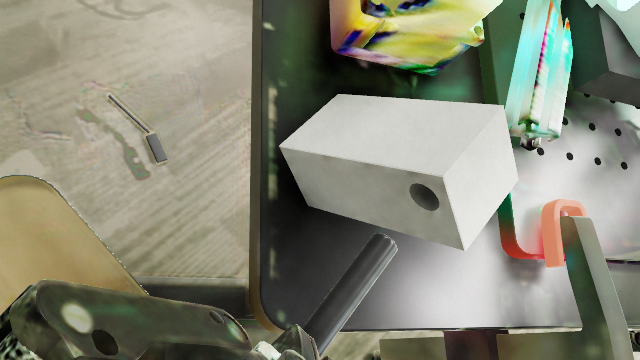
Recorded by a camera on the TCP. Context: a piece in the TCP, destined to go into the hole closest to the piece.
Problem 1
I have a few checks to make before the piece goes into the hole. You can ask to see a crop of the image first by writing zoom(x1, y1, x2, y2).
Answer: zoom(300, 90, 550, 340)
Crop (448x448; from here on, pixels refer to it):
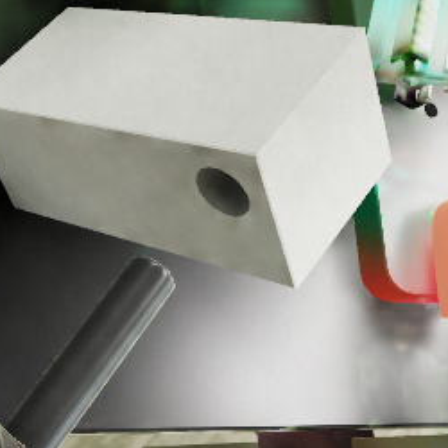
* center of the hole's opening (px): (222, 192)
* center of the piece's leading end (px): (155, 269)
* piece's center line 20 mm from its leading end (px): (99, 345)
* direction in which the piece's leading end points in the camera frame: [0.59, -0.70, 0.40]
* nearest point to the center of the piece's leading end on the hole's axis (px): (147, 280)
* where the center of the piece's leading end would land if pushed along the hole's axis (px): (232, 179)
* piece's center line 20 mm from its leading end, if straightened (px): (96, 337)
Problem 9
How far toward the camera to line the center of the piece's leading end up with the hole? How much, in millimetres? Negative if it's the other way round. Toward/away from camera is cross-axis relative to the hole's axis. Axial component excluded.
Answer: -6
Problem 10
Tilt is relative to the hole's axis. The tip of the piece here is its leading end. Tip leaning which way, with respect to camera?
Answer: Toward the camera.
